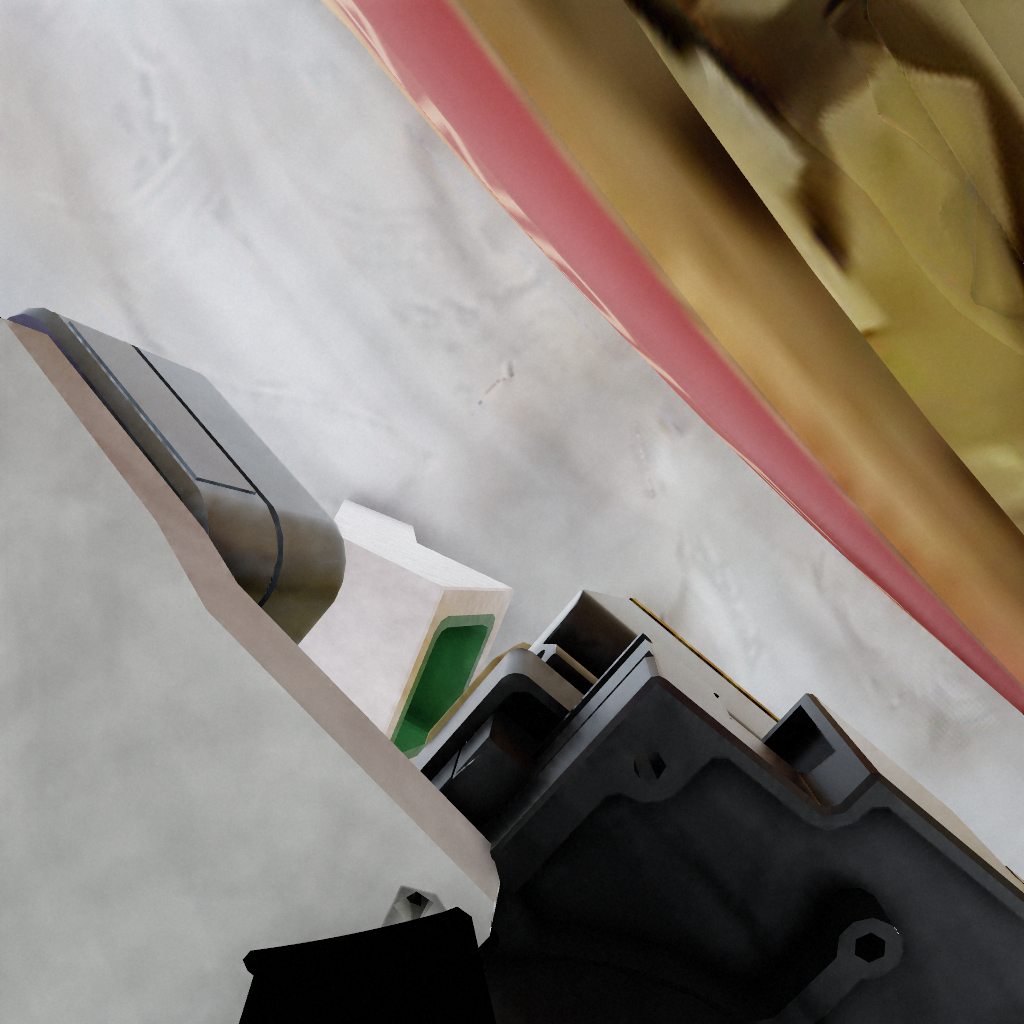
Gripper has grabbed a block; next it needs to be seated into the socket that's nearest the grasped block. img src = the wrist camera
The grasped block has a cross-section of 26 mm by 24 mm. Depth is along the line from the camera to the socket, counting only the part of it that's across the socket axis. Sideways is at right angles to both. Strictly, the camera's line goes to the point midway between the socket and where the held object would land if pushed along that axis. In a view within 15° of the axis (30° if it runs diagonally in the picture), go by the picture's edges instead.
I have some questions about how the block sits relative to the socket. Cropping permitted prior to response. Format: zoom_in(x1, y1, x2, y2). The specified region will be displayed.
zoom_in(350, 550, 670, 870)
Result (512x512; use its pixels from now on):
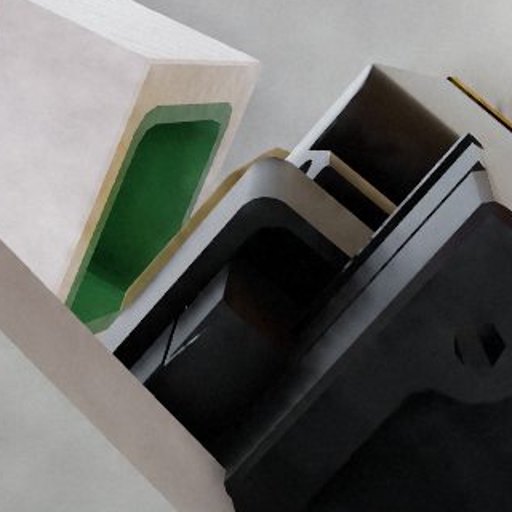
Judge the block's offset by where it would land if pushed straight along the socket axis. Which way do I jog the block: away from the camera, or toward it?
away
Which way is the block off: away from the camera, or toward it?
toward
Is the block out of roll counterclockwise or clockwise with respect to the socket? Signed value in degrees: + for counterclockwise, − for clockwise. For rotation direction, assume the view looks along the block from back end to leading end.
0
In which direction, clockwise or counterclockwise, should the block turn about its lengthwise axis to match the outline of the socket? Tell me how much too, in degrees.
0 deg
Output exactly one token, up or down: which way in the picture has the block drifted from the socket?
up
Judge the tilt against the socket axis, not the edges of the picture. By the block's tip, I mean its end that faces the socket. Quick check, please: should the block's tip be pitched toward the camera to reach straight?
No
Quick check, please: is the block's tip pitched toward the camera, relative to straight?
Yes
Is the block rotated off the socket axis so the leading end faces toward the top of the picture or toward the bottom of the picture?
up
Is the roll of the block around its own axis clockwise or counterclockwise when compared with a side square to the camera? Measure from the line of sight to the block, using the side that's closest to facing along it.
counterclockwise
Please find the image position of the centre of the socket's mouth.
(148, 218)
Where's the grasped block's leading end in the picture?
(197, 219)
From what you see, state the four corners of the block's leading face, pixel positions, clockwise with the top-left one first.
(236, 163), (277, 139), (163, 267), (107, 309)
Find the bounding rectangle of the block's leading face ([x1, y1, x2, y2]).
[107, 139, 277, 309]
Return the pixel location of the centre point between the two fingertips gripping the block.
(327, 331)
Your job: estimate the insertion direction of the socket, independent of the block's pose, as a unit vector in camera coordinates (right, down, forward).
[-0.86, -0.37, 0.36]
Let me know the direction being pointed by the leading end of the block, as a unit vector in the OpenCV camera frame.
[-0.73, -0.66, 0.19]
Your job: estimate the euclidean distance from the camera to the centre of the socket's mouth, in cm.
17.4 cm
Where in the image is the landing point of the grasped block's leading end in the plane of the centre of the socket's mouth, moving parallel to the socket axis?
(153, 195)
